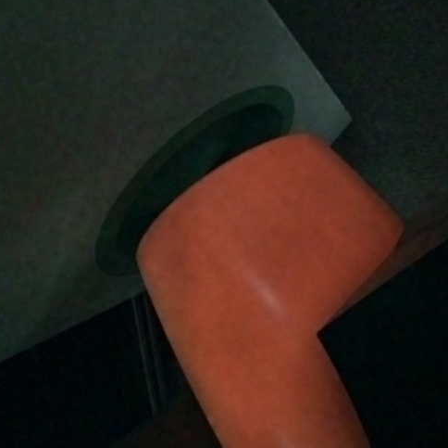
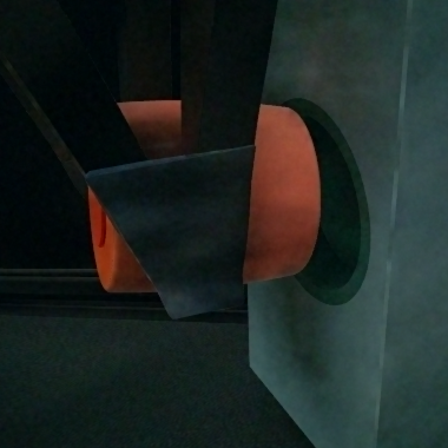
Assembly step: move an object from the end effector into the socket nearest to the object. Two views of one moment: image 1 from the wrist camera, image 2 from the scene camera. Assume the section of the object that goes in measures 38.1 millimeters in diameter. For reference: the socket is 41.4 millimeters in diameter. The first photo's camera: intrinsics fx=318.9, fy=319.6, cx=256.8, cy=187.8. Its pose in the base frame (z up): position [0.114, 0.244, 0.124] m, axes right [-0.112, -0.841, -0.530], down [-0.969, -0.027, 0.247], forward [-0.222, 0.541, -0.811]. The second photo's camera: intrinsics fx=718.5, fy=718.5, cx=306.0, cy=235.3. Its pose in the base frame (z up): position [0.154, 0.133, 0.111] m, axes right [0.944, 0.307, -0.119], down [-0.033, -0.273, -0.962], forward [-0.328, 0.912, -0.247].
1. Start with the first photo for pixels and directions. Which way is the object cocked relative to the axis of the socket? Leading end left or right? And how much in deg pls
10 degrees right
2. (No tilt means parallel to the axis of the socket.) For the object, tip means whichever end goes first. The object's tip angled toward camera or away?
away
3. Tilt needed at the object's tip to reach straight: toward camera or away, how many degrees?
Toward, 3°
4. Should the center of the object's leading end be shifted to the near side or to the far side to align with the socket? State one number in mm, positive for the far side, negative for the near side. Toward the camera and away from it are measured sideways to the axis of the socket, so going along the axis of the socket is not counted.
+7.6
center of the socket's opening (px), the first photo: (210, 189)
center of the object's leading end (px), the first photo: (236, 206)
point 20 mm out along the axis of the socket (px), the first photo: (281, 262)
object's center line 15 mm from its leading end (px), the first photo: (287, 281)
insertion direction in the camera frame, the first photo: [-0.70, -0.67, 0.25]
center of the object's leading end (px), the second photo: (287, 191)
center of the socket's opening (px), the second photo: (310, 204)
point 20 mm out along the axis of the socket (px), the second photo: (231, 222)
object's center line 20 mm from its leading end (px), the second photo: (197, 195)
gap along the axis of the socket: 8.2 mm
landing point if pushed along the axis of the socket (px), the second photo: (320, 184)
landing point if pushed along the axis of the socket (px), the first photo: (205, 174)
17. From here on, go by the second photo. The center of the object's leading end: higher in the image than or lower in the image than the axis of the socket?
higher
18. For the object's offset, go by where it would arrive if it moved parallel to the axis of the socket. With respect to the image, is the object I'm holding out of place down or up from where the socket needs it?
up
